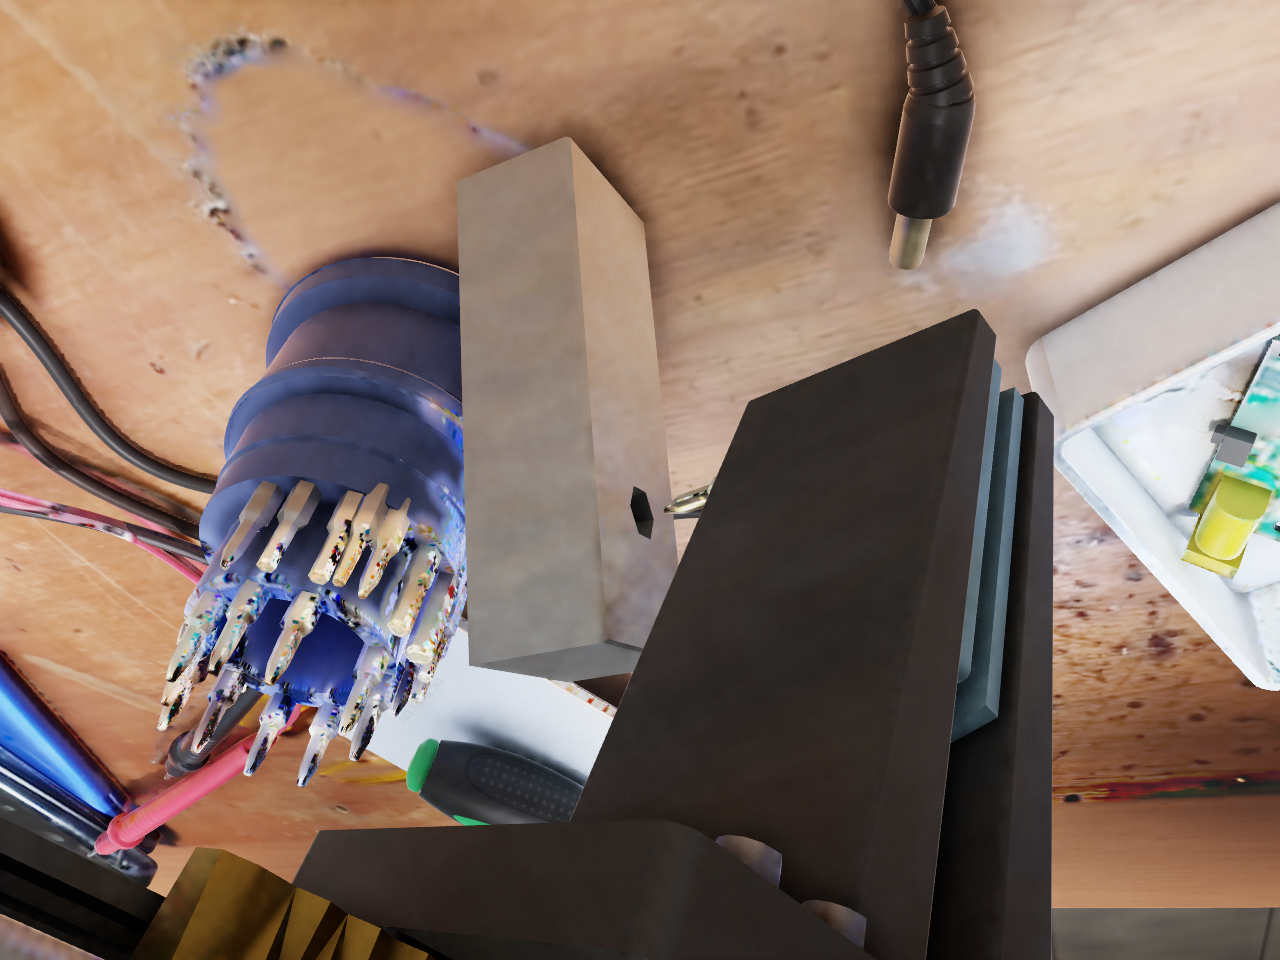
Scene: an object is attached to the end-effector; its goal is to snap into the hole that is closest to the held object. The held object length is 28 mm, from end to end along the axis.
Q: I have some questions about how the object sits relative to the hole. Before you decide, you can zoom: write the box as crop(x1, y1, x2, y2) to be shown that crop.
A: crop(610, 430, 750, 570)
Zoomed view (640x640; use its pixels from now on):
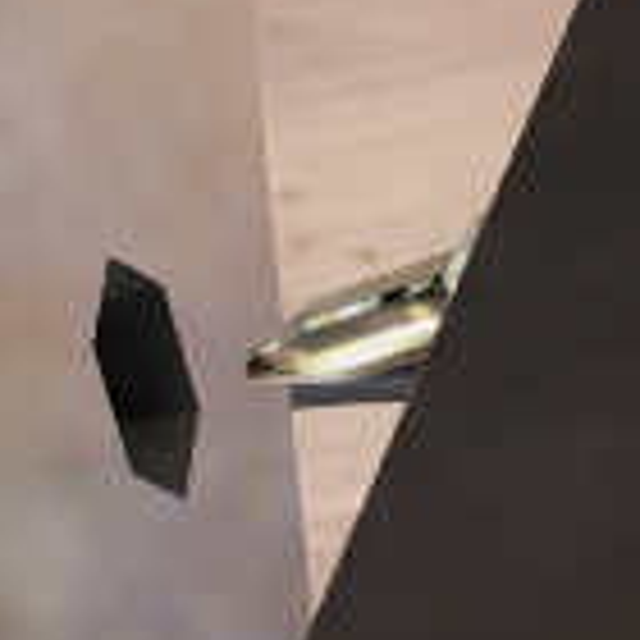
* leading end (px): (251, 368)
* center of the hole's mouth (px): (147, 378)
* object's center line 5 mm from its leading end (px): (372, 325)
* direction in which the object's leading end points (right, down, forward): [-0.69, 0.28, 0.66]
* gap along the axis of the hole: 3.0 mm
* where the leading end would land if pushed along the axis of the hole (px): (162, 389)
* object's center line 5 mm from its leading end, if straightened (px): (404, 334)
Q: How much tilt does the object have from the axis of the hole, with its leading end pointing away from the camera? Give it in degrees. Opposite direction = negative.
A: 19.6
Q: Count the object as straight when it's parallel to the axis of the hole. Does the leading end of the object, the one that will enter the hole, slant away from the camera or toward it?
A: away
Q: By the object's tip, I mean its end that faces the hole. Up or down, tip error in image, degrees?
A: Down 5.4°
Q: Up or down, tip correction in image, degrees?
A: Up 5.4°
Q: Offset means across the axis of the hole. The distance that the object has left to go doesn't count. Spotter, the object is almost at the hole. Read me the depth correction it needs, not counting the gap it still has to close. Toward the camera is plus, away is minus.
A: +1.0 mm
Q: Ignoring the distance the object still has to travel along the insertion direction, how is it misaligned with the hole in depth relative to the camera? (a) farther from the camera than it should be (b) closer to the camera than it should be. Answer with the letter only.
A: a
